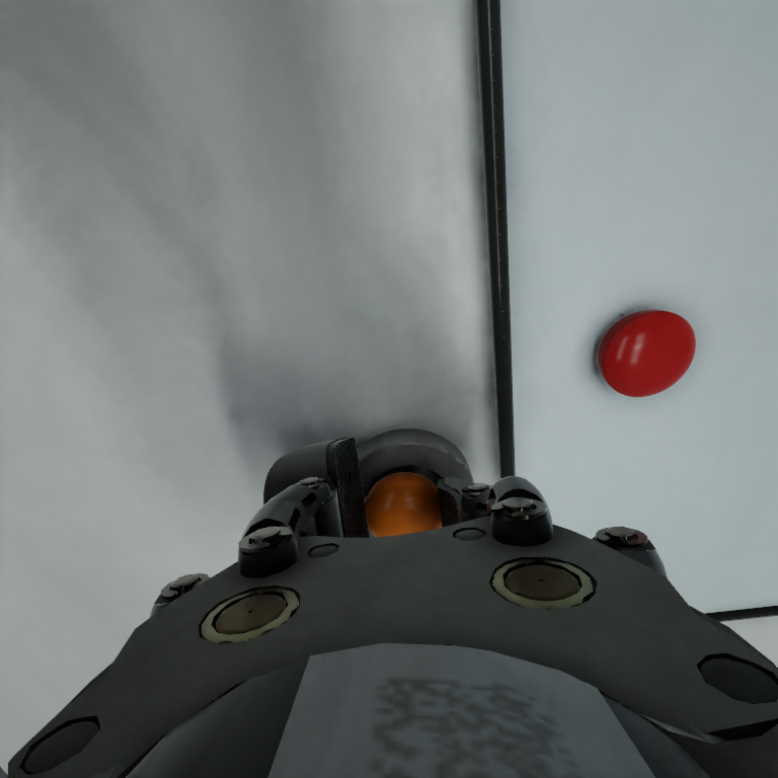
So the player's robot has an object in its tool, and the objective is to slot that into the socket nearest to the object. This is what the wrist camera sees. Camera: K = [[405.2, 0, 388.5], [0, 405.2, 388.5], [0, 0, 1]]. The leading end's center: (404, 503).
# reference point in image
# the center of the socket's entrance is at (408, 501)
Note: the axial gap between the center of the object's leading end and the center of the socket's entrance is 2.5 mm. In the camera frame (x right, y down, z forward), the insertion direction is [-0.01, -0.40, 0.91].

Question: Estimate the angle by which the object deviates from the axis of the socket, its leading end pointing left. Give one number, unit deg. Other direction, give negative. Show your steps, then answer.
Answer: Leading end at (404, 503)
10 mm back along its center line: (405, 521)
If it were straight, that would be at (405, 521)
The difference has a component of 0.2 px right
At about 2.78 px/mm, that's 0.2 / 2.78 = 0.1 mm
Its rear end leans asin(0.1 / 10) = 1° that way, so its leading end points left
Answer: +1
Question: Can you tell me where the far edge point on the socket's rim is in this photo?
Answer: (410, 535)
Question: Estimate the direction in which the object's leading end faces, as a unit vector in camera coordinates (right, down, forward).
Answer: [-0.02, -0.39, 0.92]
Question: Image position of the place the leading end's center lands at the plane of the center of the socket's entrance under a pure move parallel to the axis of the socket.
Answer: (403, 498)
